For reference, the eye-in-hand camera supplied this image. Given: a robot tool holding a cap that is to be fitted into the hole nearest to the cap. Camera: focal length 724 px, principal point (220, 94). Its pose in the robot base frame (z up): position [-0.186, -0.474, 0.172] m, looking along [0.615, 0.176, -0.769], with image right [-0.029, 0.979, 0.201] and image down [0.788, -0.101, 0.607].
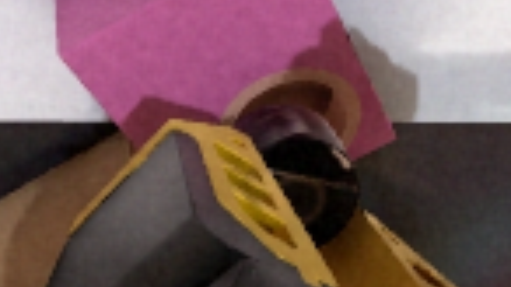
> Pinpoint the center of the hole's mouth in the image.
(289, 128)
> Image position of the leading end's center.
(278, 159)
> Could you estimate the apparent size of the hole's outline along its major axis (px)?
120 px
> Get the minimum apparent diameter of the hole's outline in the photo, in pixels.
86 px
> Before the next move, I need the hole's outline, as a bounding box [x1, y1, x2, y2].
[231, 80, 346, 172]
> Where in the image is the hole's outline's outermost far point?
(304, 166)
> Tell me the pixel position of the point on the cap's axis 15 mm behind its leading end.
(291, 189)
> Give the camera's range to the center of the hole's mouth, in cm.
19.3 cm
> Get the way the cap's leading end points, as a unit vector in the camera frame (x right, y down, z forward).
[-0.13, -0.38, 0.91]
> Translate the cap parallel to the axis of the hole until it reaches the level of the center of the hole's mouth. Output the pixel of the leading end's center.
(265, 126)
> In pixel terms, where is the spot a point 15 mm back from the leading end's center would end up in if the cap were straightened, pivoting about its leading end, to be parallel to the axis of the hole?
(295, 203)
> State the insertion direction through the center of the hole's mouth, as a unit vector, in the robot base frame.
[0.00, 0.00, -1.00]
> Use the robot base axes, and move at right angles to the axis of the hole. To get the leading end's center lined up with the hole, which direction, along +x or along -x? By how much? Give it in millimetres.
+x, 1.6 mm
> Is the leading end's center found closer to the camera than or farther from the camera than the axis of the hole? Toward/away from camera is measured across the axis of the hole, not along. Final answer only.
closer
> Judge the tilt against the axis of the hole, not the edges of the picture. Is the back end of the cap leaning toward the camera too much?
Yes
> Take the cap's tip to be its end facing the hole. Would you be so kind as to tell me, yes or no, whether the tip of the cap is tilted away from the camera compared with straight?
Yes
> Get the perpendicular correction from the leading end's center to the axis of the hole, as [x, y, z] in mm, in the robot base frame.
[1.6, 6.8, 0.0]
